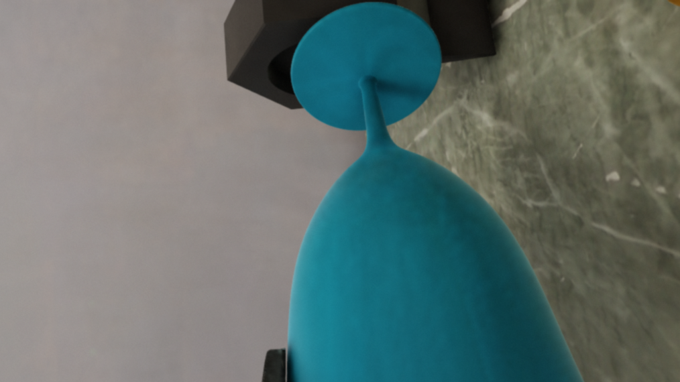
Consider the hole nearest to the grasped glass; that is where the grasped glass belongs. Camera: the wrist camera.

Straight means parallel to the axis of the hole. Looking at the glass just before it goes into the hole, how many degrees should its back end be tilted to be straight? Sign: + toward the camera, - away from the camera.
-27°
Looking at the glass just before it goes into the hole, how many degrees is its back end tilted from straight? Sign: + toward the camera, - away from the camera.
+27°
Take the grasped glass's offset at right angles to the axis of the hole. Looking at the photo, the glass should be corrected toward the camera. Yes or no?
No
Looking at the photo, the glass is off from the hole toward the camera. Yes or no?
Yes
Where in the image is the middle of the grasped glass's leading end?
(365, 73)
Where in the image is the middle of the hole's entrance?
(333, 71)
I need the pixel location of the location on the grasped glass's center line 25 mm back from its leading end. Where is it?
(372, 105)
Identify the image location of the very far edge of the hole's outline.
(337, 96)
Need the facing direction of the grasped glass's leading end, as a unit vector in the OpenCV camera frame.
[-0.08, -0.79, 0.61]
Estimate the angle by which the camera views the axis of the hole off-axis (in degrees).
64
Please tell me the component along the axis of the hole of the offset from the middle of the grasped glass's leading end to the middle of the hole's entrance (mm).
19.6
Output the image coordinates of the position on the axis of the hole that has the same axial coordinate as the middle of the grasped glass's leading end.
(336, 102)
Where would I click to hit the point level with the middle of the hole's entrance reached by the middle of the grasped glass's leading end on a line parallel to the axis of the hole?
(361, 38)
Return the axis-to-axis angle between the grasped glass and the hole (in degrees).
28
